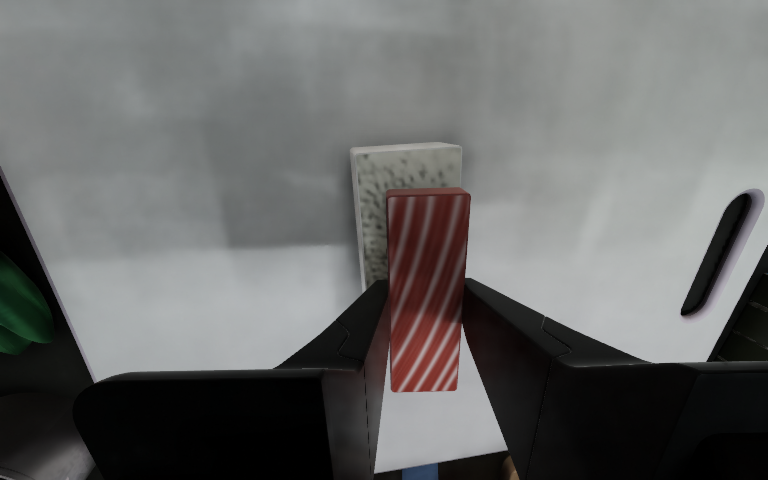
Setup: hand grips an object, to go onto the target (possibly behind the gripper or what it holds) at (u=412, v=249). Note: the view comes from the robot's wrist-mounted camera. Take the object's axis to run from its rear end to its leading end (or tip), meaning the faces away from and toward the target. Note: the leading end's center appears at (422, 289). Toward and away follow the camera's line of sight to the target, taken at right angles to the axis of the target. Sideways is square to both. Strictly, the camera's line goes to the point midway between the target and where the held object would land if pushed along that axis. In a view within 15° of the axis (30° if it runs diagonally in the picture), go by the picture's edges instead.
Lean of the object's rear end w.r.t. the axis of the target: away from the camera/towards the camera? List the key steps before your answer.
Leading end at (422, 289)
10 mm back along its center line: (425, 304)
If it were straight, that would be at (430, 305)
The difference has a component of 2.5 px towards the camera
At about 2.43 px/mm, that's 2.5 / 2.43 = 1.0 mm
Its rear end leans asin(1.0 / 10) = 6° that way, so its leading end points away from the camera
So: towards

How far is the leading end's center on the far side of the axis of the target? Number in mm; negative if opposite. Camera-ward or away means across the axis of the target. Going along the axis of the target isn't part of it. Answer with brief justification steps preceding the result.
Leading end at (422, 289), target at (412, 249)
Gap along the axis ≈ 5.7 mm
Pushed straight on, it lands at (417, 282)
Its miss has a component of 31.1 px away from the camera
Scale that way ≈ 2.31 px/mm
Offset = 31.1 / 2.31 = 13.5 mm
So: 13.5

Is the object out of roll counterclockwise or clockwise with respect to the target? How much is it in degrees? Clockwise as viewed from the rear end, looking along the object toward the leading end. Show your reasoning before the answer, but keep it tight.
Across its leading end, its midline runs from (387, 290) to (456, 288)
Matched to the target, that would run from (388, 291) to (456, 288)
So it's rolled about 1° clockwise
So: clockwise, 1°

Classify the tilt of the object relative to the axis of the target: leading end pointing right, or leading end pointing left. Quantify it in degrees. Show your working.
Leading end at (422, 289)
10 mm back along its center line: (425, 304)
If it were straight, that would be at (430, 305)
The difference has a component of 3.8 px left
At about 2.97 px/mm, that's 3.8 / 2.97 = 1.3 mm
Its rear end leans asin(1.3 / 10) = 7° that way, so its leading end points right
So: right, 7°

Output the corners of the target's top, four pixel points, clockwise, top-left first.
(353, 152), (464, 145), (456, 321), (369, 334)

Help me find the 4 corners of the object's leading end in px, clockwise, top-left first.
(385, 188), (462, 186), (451, 370), (390, 371)

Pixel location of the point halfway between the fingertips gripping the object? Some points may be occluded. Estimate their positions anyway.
(418, 292)

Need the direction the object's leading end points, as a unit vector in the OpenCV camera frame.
[0.00, -0.34, 0.94]
